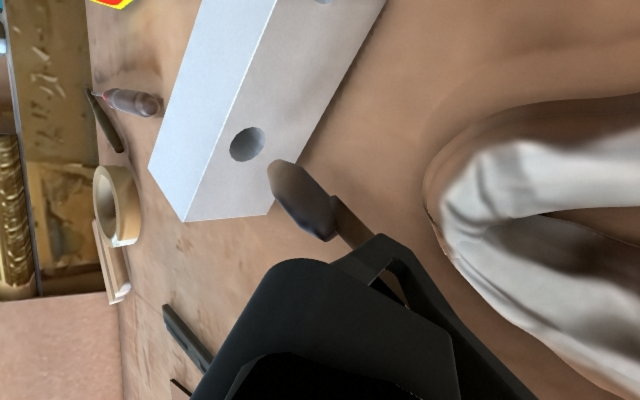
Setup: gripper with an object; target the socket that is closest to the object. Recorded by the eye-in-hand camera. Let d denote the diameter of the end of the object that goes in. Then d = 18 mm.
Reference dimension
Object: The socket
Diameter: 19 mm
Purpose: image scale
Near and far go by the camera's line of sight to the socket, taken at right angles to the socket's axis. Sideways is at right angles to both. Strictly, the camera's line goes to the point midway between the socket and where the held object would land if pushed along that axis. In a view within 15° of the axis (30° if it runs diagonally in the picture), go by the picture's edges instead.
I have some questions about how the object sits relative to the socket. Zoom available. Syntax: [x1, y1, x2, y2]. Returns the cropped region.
[200, 80, 370, 250]
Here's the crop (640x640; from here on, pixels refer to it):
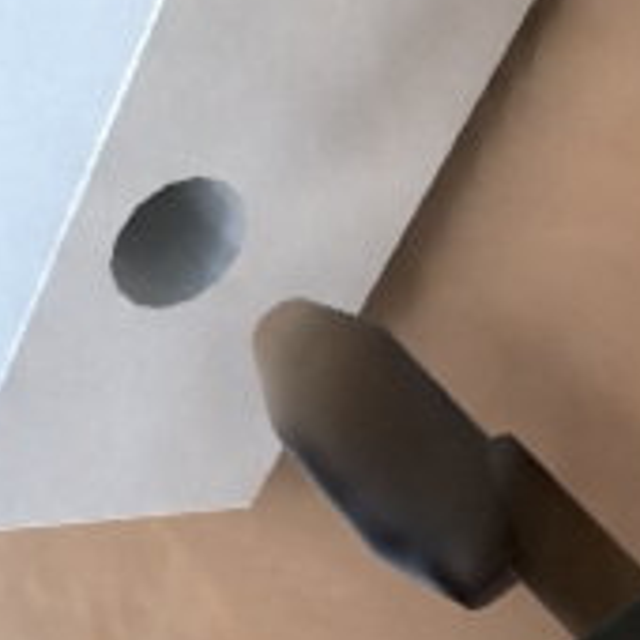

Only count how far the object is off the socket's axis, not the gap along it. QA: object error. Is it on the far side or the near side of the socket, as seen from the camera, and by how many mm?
Far side, 3.1 mm

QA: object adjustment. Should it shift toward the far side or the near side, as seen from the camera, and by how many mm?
Near side, 3.1 mm

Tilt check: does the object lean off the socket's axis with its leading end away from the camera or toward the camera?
toward

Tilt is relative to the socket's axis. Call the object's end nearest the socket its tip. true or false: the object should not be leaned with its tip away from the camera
false
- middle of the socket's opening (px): [181, 244]
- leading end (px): [282, 327]
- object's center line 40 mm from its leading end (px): [500, 563]
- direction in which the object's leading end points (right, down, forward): [-0.63, -0.66, 0.42]
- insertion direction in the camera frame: [-0.63, -0.64, 0.45]
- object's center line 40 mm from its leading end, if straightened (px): [499, 556]
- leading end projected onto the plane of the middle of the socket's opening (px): [204, 246]
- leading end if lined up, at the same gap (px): [258, 327]
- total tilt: 2°
